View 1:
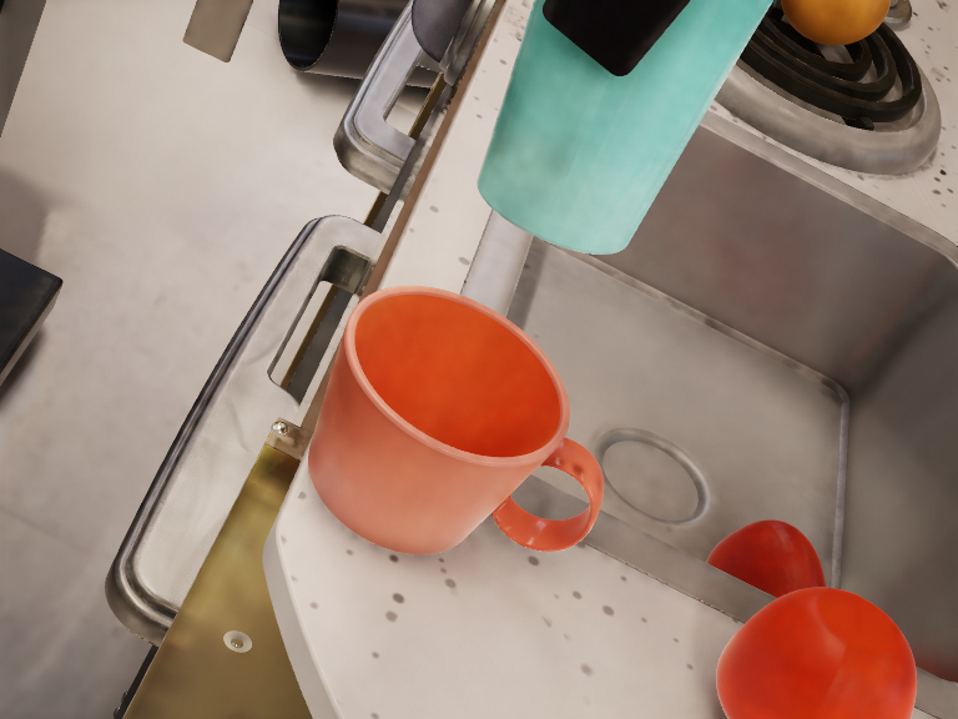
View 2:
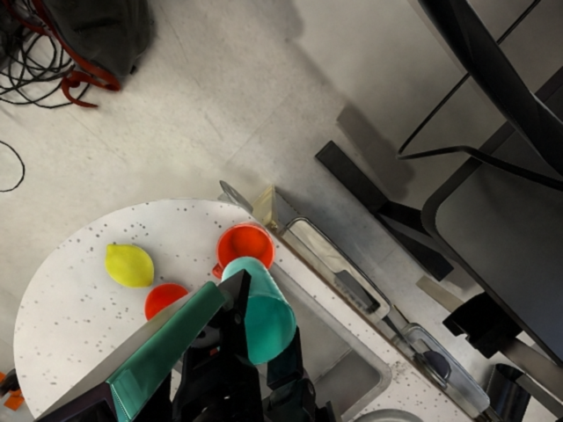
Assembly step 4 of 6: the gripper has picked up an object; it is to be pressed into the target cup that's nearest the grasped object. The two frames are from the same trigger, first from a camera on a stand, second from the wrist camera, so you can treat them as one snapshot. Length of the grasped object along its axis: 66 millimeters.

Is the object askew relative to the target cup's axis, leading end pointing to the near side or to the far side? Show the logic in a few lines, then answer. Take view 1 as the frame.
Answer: If it were straight, the object would be seen about 59° from end-on
It's seen about 70° from end-on
Its back end leans 70 - 59 = 11° to the far side, so its leading end points to the near side
=> Near side

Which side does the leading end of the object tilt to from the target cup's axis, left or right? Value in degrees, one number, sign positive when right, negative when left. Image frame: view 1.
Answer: 7

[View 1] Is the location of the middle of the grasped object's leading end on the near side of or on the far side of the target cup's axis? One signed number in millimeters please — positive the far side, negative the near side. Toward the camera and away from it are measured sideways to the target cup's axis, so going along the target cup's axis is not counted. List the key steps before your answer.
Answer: View 1: leading end at (551, 213), target cup at (460, 370)
View 2: leading end at (244, 276), target cup at (245, 252)
Let g be the gap along the axis, d the offset away from view 1's camera, and s the offset to the right in view 1
s ≈ -0.7 mm
In view 1 it looks 40.6 mm out along the axis: 0.8 g + 0.6 d = 40.6
In view 2 it looks 5.1 mm across the axis (right is positive): 0.83 d - 0.56 s = 5.1
Solving: g = 46.5 mm, d = 5.7 mm
=> 5.7
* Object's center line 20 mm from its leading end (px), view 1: (586, 135)
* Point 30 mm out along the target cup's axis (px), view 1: (515, 279)
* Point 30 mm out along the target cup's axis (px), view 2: (242, 264)
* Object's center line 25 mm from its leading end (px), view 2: (248, 293)
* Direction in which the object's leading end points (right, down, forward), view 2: [-0.24, -0.25, 0.94]
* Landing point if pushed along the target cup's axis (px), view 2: (249, 256)
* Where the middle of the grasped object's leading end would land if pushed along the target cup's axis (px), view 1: (465, 356)
